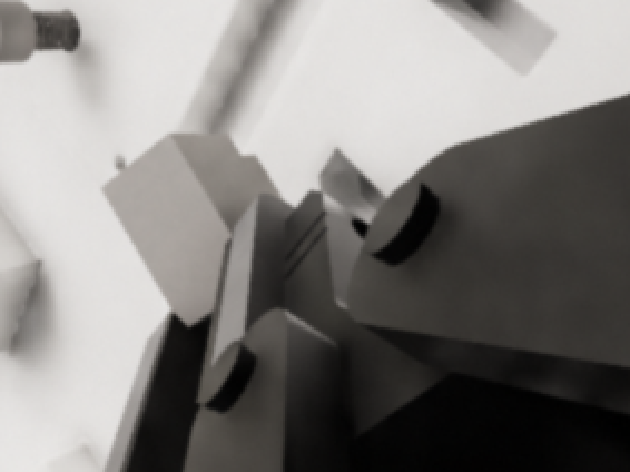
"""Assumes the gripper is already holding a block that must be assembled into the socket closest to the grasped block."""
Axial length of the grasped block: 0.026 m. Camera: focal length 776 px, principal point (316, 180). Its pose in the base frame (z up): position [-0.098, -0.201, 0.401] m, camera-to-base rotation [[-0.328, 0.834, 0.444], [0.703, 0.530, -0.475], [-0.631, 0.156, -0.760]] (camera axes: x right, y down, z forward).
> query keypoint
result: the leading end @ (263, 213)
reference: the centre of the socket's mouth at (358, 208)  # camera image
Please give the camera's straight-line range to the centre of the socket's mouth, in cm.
12.6 cm

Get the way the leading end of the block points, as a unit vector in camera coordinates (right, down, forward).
[0.35, -0.05, 0.94]

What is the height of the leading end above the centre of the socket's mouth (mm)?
14.5 mm

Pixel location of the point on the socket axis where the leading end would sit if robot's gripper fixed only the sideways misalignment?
(300, 226)

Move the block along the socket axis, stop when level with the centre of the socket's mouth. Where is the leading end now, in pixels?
(322, 197)

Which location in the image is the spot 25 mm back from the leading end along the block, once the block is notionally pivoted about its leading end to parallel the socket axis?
(131, 250)

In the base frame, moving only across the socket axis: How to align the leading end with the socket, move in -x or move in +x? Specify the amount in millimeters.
-x, 2.5 mm

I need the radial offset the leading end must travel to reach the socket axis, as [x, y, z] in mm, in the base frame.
[-2.5, 7.1, 0.0]

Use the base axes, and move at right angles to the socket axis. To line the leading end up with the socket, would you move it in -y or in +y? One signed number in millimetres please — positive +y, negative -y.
7.1

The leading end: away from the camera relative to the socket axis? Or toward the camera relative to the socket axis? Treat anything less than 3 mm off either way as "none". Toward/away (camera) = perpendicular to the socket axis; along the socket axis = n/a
away

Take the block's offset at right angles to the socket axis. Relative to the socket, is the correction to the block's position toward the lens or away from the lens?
Toward the lens

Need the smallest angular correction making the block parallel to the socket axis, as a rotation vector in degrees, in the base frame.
[13, 15, 0]

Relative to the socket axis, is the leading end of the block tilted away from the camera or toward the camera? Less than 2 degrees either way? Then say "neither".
away

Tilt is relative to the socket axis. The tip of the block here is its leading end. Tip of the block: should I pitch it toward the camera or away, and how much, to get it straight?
Toward, 20°

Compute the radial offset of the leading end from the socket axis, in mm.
7.5 mm
